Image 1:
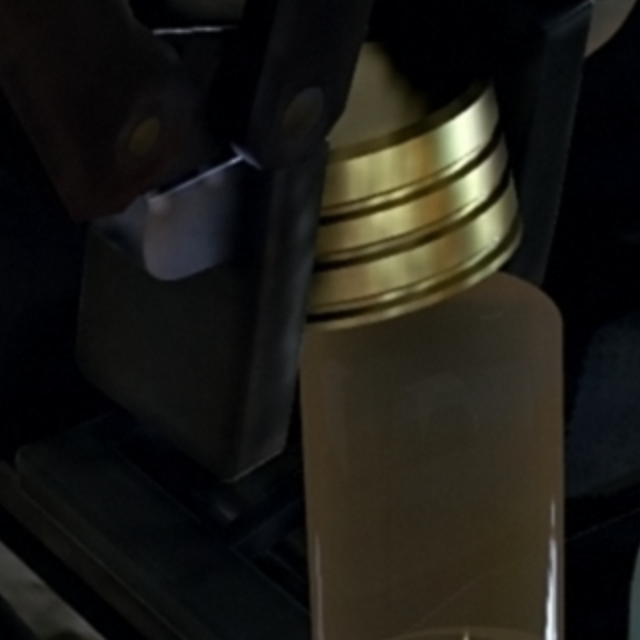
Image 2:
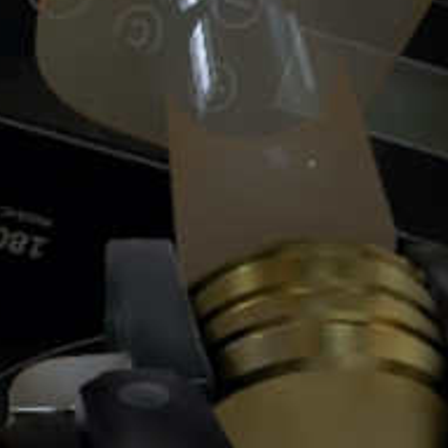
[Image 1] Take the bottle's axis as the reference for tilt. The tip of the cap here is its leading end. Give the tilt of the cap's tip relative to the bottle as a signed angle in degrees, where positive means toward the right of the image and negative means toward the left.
+10°
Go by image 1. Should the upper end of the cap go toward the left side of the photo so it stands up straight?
No
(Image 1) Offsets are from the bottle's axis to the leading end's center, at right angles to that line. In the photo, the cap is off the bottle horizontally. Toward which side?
The left side
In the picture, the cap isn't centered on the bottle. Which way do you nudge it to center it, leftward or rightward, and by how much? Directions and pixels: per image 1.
Rightward, 6.3 mm
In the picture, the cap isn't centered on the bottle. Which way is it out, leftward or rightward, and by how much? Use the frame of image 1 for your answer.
Leftward, 6.3 mm
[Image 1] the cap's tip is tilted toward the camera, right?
yes
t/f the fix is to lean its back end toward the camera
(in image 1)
true
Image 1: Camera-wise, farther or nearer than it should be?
Farther
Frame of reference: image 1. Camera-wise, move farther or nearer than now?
Nearer
